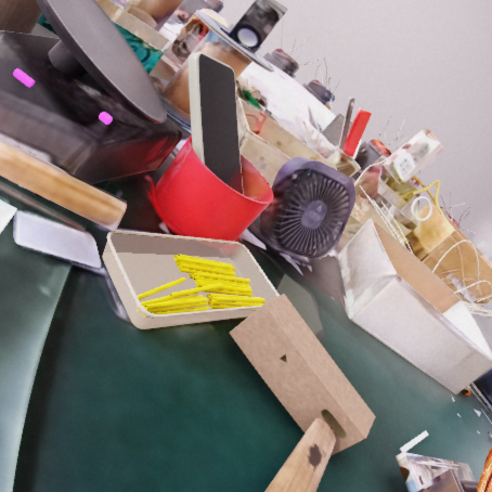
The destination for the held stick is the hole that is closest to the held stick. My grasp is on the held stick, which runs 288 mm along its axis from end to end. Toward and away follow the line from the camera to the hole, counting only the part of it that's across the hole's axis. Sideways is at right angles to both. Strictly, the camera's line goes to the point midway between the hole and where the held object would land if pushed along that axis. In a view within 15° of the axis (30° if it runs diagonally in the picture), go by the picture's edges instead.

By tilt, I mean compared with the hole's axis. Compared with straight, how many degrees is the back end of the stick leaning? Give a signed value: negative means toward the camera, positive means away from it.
-3°
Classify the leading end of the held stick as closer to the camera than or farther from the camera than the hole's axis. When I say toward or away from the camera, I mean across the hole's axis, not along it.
farther
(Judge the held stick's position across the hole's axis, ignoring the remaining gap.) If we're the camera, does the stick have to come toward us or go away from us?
toward us
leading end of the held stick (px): (327, 426)
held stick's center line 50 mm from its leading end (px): (306, 465)
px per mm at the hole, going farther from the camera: 1.2
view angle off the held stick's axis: 33°
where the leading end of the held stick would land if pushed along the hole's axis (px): (329, 424)
